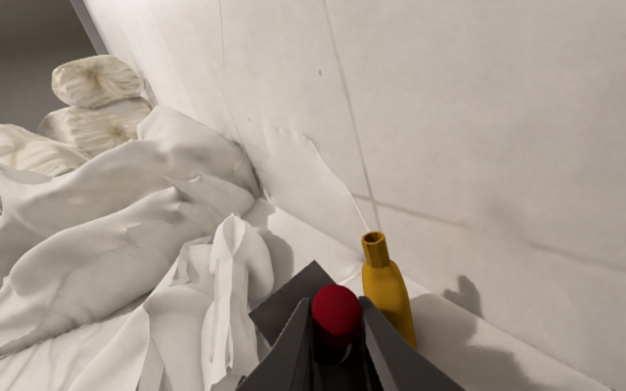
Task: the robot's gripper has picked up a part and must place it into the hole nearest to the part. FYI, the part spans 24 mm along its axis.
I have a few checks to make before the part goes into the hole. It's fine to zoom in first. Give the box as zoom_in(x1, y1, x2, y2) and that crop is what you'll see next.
zoom_in(280, 241, 430, 391)
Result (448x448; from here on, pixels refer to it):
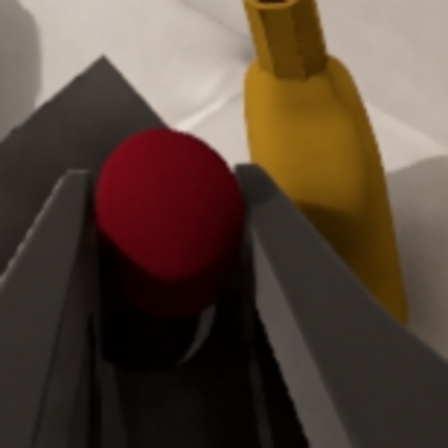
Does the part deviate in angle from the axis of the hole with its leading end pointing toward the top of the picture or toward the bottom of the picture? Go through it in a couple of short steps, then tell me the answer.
Leading end at (165,238)
20 mm back along its center line: (183,208)
If it were straight, that would be at (185,203)
The difference has a component of 5.7 px toward the bottom of the picture
At about 10.06 px/mm, that's 5.7 / 10.06 = 0.6 mm
Its back end leans asin(0.6 / 20) = 2° that way, so its leading end points toward the top of the picture
Answer: up
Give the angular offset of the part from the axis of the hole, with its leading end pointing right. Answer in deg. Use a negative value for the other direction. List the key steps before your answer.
Leading end at (165,238)
20 mm back along its center line: (183,208)
If it were straight, that would be at (185,203)
The difference has a component of 1.7 px left
At about 9.46 px/mm, that's 1.7 / 9.46 = 0.2 mm
Its back end leans asin(0.2 / 20) = 1° that way, so its leading end points right
Answer: 1
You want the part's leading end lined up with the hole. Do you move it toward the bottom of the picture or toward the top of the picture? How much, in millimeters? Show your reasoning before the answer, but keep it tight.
Leading end at (165,238), hole at (137,284)
Gap along the axis ≈ 3.3 mm
Pushed straight in, it lands at (163,243)
Its miss has a component of 40.8 px toward the top of the picture
Scale that way ≈ 8.67 px/mm
Offset = 40.8 / 8.67 = 4.7 mm
Answer: down, 4.7 mm
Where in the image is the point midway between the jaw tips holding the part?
(163,207)
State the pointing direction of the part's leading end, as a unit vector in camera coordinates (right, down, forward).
[-0.03, 0.52, 0.85]
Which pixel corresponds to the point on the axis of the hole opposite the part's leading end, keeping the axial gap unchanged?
(139,280)
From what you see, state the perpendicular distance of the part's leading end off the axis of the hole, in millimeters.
5.8 mm
